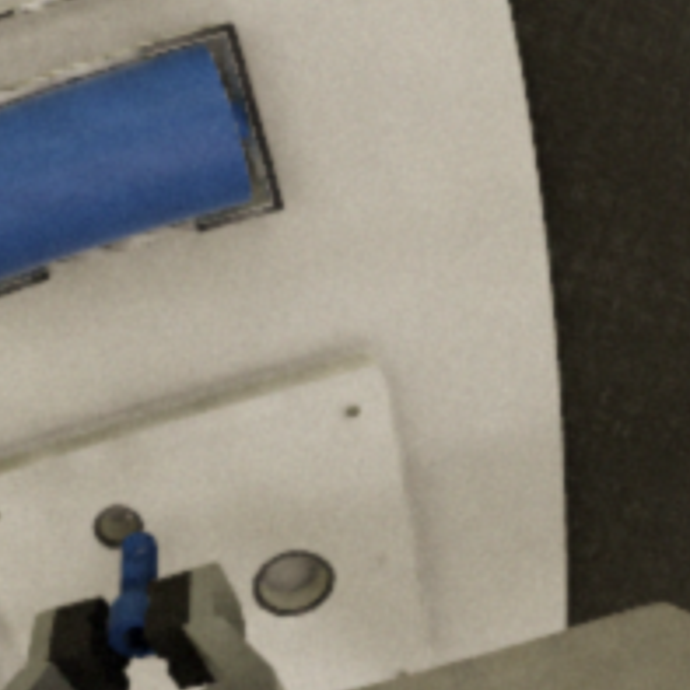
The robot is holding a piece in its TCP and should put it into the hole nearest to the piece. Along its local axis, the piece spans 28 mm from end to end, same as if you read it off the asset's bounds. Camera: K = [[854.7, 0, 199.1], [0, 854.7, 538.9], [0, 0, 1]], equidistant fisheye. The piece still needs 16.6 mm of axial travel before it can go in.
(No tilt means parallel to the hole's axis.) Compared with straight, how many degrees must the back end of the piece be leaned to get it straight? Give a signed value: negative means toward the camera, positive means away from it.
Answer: -8°
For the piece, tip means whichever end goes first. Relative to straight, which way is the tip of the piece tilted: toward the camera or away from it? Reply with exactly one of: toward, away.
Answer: toward
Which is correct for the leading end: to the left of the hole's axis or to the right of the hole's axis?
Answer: Right
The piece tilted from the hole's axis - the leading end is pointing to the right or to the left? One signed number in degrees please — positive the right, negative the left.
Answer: 2
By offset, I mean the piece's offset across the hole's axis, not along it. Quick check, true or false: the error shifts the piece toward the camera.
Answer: True
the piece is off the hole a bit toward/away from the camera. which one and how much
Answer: toward, 6 mm
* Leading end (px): (139, 544)
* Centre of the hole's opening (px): (118, 527)
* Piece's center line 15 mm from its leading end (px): (139, 592)
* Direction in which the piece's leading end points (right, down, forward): [-0.05, -0.68, 0.73]
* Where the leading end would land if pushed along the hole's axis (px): (137, 505)
